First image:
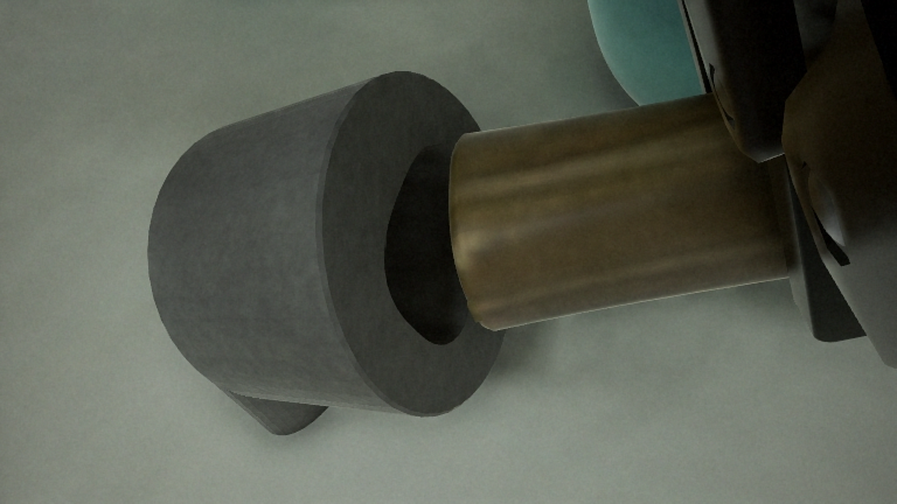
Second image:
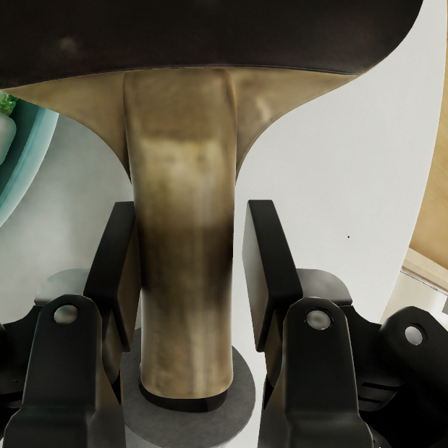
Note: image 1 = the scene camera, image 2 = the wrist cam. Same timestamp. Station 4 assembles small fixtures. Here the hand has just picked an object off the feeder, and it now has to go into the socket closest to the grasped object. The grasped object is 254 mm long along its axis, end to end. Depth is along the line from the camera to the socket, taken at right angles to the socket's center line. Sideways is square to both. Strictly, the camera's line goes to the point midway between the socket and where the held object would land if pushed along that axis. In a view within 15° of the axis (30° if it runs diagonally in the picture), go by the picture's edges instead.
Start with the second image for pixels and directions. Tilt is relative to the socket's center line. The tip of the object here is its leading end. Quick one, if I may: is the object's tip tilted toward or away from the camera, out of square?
Toward

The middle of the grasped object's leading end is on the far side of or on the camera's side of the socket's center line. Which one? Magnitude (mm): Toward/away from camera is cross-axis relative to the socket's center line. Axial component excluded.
camera's side, 1.8 mm

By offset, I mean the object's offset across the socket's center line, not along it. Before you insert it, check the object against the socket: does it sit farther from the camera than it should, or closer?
Closer

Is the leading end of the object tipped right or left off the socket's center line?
right

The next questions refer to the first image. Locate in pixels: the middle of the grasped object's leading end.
(468, 231)

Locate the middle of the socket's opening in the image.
(443, 242)

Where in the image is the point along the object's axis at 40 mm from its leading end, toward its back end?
(721, 185)

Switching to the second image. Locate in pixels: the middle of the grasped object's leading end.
(187, 374)

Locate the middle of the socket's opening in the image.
(183, 378)

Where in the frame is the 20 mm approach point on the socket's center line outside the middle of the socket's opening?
(197, 349)

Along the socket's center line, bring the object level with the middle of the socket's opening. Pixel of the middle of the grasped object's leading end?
(183, 382)

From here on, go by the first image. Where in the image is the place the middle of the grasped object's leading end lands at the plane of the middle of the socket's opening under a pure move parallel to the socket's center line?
(439, 235)
